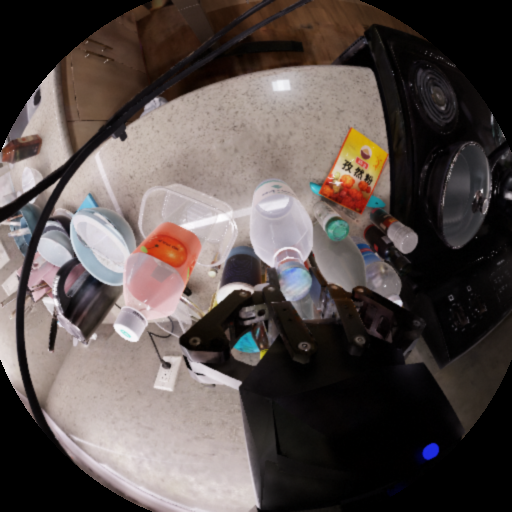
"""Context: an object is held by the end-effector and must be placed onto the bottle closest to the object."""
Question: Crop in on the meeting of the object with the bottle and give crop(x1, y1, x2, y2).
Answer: crop(250, 220, 350, 320)
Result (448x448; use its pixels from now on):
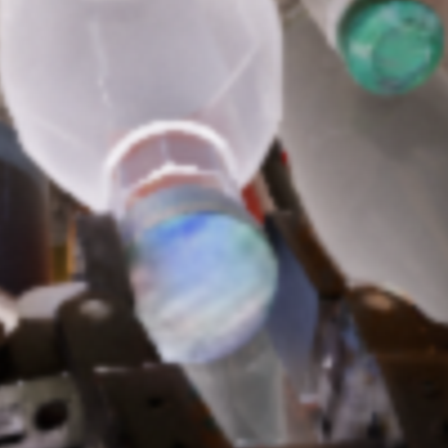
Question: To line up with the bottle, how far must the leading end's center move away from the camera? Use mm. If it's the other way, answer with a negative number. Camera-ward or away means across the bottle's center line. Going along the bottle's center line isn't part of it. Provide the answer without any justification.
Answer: -6
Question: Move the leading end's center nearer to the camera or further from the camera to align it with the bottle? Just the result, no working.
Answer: Nearer
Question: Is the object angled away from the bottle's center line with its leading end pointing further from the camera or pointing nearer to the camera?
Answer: Further
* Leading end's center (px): (184,260)
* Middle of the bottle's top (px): (178,220)
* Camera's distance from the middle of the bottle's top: 17.4 cm
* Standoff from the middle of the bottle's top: 6 mm
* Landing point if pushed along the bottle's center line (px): (181,242)
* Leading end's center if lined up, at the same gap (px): (182,238)
